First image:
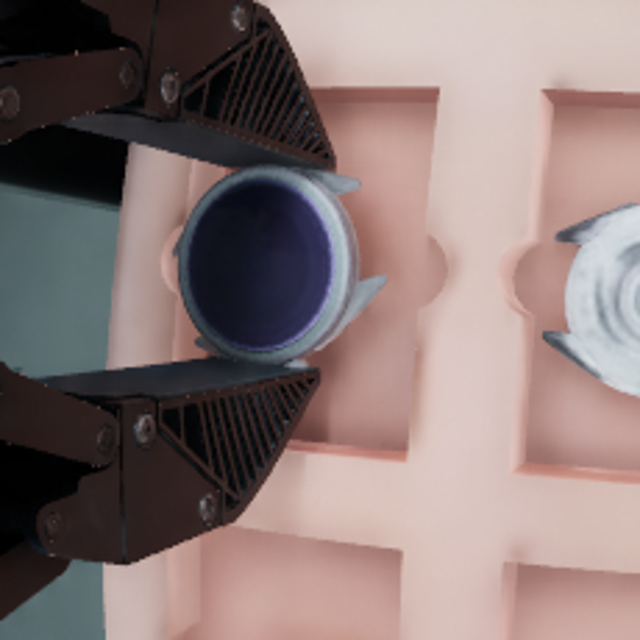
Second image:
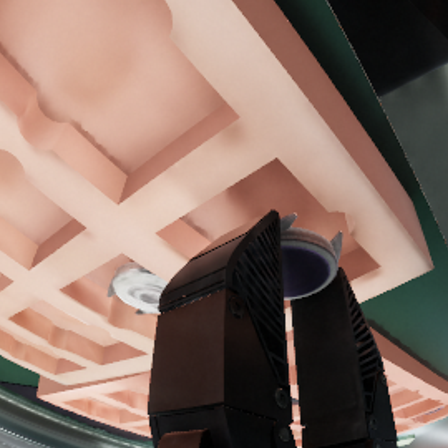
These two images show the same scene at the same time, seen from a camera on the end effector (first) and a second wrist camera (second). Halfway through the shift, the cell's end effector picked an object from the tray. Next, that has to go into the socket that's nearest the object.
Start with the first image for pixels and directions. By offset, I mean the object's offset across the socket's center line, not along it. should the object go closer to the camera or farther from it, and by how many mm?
closer to the camera, 3.1 mm
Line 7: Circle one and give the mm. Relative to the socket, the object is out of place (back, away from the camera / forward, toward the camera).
Back, away from the camera, 3.1 mm
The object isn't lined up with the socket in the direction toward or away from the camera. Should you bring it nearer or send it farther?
Nearer
